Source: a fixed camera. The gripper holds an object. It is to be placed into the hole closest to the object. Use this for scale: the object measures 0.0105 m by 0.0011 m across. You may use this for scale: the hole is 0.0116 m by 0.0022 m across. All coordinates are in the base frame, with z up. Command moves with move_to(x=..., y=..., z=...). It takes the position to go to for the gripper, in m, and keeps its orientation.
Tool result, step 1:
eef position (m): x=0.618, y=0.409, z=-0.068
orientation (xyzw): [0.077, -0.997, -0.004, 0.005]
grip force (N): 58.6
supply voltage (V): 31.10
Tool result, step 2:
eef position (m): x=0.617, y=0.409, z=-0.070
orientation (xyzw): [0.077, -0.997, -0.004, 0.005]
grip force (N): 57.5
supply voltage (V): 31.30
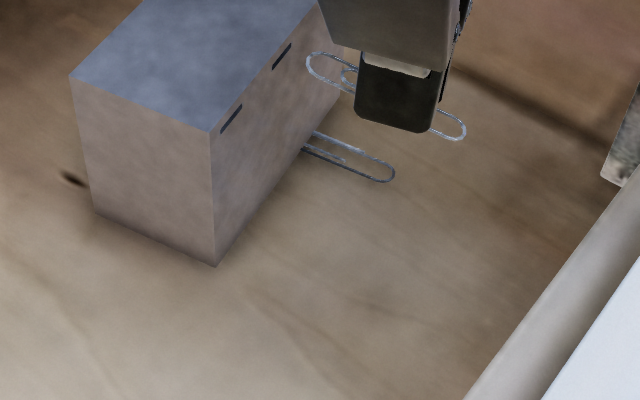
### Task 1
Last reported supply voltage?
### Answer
31.30 V
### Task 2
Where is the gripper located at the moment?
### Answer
x=0.617, y=0.409, z=-0.070
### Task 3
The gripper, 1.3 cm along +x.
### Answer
move_to(x=0.630, y=0.409, z=-0.070)
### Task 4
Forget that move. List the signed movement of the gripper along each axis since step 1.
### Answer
x=-0.001, y=0.000, z=-0.002
